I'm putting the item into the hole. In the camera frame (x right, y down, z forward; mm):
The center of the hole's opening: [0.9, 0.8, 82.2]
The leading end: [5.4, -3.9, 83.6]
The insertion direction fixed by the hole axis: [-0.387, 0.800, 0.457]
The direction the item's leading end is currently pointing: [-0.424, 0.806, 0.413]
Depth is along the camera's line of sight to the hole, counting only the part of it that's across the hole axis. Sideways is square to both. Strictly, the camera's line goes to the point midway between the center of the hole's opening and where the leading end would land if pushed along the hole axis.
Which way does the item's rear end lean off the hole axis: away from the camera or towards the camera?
away
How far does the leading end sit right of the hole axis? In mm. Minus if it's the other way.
1.9
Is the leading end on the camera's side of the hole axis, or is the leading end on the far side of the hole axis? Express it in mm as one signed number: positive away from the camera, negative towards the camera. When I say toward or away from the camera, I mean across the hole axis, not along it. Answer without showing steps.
4.1
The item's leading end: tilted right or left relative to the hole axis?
left
